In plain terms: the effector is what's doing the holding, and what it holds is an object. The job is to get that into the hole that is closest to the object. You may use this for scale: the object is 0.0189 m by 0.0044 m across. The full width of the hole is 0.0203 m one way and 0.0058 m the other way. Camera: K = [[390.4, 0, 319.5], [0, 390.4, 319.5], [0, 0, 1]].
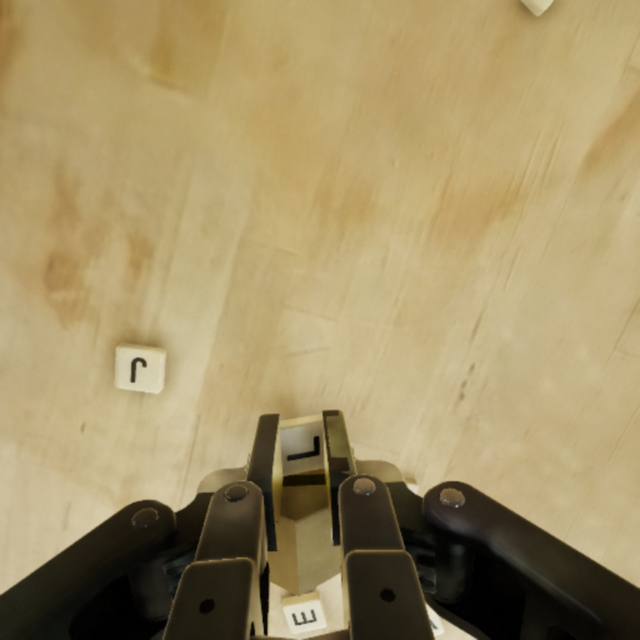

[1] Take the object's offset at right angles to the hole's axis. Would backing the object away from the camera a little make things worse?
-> Yes
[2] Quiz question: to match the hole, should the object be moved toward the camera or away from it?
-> Toward it
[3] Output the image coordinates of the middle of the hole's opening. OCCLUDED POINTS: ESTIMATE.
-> [297, 480]
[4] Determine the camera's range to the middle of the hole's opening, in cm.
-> 14.4 cm
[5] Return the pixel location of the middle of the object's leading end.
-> [303, 469]
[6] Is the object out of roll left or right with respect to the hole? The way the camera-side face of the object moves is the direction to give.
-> right
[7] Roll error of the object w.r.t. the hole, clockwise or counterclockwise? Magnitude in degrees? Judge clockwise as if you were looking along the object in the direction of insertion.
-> counterclockwise, 14 degrees
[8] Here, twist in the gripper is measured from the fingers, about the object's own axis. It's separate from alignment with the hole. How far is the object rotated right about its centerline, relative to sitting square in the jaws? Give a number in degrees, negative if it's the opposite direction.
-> 14
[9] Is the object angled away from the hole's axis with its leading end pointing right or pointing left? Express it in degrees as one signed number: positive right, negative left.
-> 0
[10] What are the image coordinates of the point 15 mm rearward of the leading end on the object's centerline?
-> [301, 430]
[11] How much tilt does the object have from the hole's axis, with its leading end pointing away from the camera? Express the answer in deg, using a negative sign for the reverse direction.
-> 0
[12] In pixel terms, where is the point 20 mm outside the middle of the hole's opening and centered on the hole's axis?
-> [294, 427]
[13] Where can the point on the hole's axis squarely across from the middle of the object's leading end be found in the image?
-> [297, 476]
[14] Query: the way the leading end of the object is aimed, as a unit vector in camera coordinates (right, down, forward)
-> [0.04, 0.97, 0.25]
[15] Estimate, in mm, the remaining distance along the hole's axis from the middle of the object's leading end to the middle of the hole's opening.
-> 1.5 mm
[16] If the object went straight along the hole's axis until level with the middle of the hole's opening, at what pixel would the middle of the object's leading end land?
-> [304, 473]
